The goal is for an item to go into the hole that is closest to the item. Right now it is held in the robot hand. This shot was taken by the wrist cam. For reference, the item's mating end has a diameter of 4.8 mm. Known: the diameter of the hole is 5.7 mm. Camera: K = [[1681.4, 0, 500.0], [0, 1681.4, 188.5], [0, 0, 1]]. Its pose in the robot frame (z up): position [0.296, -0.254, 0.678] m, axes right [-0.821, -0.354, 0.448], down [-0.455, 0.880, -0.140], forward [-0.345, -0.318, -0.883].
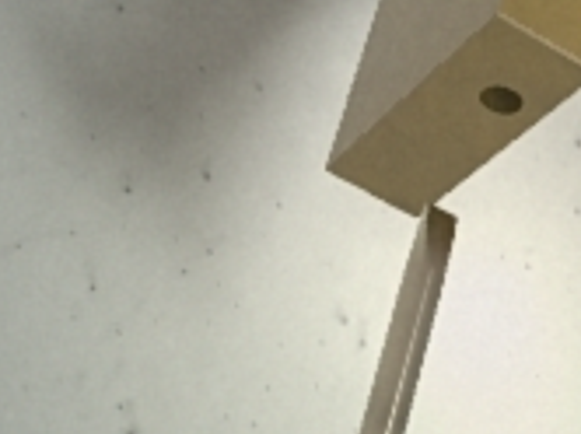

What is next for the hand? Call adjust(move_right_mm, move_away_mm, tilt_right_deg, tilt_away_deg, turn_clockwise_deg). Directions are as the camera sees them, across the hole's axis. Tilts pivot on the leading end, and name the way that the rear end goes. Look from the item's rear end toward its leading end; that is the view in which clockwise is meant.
adjust(3.6, 2.2, 0, 0, 0)

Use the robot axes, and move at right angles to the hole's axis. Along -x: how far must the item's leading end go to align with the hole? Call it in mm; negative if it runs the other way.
4.2

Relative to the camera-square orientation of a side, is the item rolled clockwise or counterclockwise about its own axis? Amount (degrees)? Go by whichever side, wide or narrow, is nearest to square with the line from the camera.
Hard to tell from this view: somewhere between 37 deg clockwise and 2 deg clockwise. A closer look or another angle would help.

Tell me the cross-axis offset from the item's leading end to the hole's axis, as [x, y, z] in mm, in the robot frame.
[-4.2, 0.2, -0.6]

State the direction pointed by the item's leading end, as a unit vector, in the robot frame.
[0.00, -0.95, -0.31]

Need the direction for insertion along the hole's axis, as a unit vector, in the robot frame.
[0.00, -0.95, -0.31]
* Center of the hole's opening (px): (501,100)
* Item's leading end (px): (441,210)
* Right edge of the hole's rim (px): (523,105)
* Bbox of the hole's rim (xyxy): [479, 85, 523, 114]
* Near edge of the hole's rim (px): (505,86)
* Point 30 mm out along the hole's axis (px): (450,297)
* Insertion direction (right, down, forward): [0.20, -0.79, 0.58]
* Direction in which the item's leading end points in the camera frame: [0.20, -0.80, 0.57]
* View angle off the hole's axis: 52 deg
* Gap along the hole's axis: 20.0 mm
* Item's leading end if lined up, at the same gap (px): (468,228)
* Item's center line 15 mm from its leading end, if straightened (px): (413,316)
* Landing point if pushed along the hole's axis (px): (476,82)
